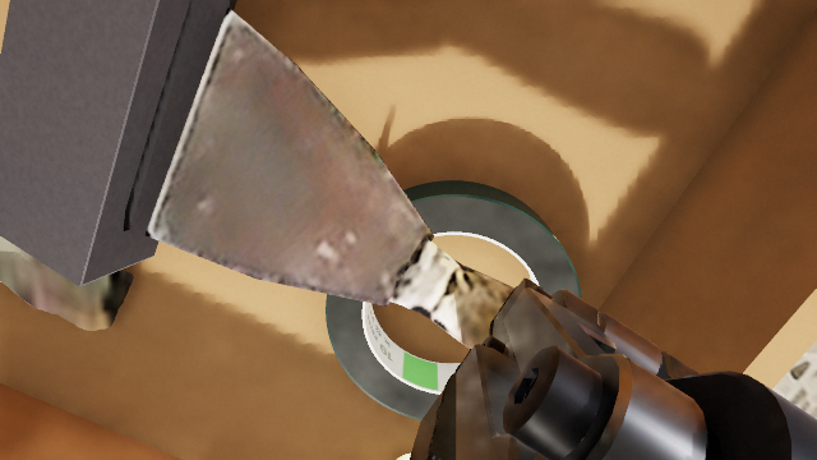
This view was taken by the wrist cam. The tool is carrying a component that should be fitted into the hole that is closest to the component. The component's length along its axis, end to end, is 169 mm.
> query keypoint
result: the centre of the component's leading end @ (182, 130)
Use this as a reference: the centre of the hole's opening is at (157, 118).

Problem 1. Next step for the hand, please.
Swing the component's rear end 5° to the near side, pivoting on its leading end. Move the component 1.9 mm to the near side. Then guide it straight in.

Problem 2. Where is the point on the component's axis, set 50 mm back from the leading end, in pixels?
(330, 217)

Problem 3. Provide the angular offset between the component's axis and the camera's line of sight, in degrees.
63°

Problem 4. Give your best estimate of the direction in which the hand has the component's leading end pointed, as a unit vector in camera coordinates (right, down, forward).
[-0.86, -0.51, 0.03]

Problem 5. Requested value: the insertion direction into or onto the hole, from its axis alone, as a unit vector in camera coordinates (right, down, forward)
[-0.86, -0.50, 0.12]

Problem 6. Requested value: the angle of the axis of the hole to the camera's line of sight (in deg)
56°

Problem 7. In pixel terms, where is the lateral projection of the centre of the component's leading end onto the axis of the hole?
(177, 130)

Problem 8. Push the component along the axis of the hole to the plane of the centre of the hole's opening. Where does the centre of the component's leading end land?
(162, 118)
